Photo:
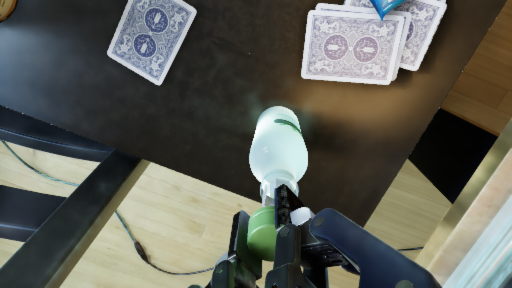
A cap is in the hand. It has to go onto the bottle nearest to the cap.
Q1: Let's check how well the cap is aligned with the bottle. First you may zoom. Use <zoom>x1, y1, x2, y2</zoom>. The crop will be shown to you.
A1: <zoom>240, 160, 340, 260</zoom>
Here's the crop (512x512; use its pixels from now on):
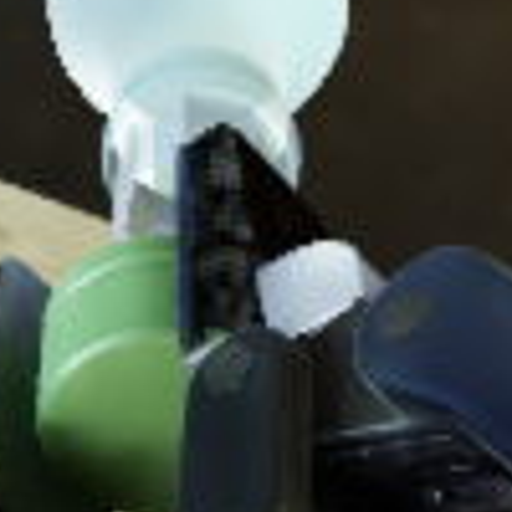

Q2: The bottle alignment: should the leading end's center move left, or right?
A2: Right

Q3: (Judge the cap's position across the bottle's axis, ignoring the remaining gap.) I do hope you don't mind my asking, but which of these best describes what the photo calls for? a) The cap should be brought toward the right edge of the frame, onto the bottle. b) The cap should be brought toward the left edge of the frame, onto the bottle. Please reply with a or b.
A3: a

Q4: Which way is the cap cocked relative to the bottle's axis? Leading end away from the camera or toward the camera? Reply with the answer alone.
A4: Toward

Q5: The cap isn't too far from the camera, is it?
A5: Yes, it is.

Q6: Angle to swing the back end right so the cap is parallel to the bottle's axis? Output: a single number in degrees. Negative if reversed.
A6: -1
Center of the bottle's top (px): (202, 218)
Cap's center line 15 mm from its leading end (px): (164, 426)
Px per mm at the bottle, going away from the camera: 7.1
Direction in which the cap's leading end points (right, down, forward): [0.04, -0.45, 0.89]
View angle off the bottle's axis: 31 degrees
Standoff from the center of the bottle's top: 16 mm
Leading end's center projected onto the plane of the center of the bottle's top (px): (165, 255)
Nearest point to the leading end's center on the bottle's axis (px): (203, 291)
